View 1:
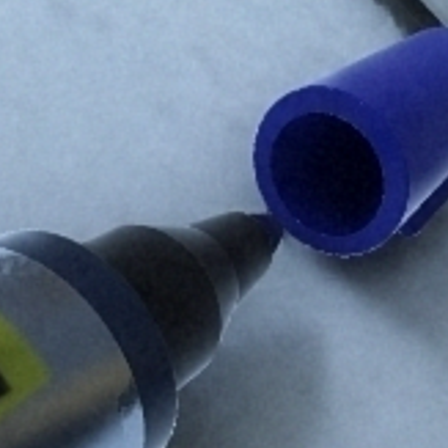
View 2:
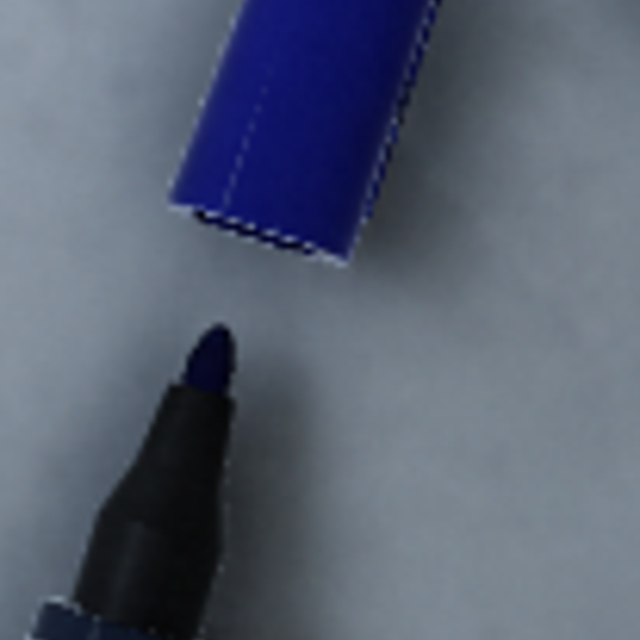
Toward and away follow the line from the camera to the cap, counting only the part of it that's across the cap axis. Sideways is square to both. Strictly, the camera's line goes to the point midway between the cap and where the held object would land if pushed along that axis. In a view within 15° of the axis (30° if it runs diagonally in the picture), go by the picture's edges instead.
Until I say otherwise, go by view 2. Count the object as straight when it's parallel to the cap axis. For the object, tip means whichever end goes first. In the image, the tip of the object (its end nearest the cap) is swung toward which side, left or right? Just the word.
left
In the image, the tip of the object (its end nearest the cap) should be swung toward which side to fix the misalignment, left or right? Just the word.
right
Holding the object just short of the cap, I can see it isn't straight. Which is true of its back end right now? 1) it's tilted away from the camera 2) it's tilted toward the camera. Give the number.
2
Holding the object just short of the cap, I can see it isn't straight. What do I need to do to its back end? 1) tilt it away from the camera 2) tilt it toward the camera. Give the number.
1
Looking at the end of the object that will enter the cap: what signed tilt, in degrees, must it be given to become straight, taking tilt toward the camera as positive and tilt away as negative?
7°
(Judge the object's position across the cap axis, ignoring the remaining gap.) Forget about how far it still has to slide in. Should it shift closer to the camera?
Yes
